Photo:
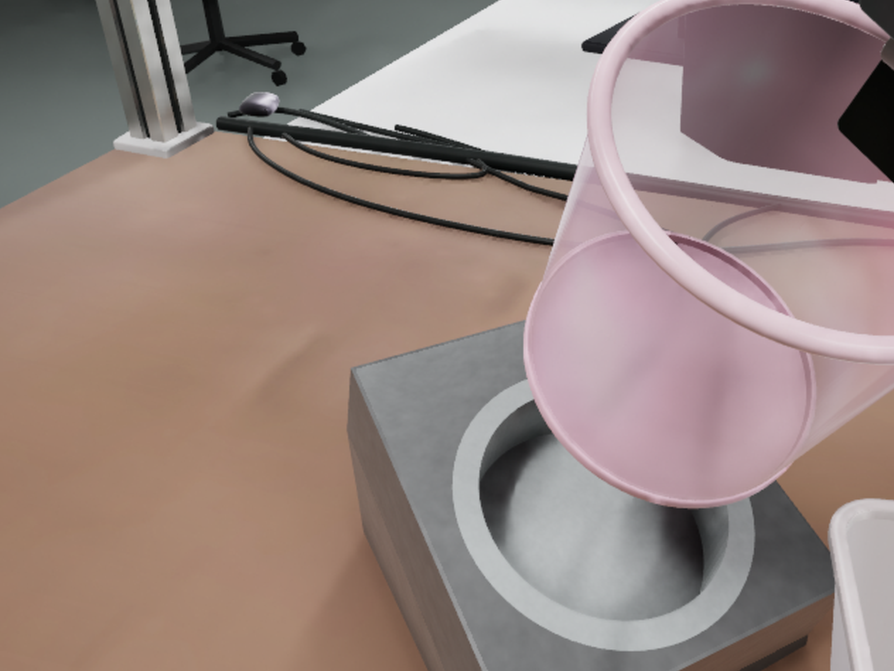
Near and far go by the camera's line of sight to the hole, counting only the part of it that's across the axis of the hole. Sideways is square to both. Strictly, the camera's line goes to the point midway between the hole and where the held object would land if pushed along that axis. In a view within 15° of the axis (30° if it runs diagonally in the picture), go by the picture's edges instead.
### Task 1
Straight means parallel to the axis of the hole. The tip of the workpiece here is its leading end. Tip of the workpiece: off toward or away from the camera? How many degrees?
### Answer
Away, 12°

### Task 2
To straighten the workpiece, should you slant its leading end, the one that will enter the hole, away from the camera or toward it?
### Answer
toward

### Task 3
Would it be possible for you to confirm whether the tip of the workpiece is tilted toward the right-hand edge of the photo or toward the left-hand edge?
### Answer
It is tilted toward the left-hand edge.

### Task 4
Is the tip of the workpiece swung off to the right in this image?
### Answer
No.

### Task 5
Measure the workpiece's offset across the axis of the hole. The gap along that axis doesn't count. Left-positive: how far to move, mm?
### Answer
2 mm

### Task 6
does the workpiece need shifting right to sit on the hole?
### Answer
no

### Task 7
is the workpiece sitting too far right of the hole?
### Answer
yes
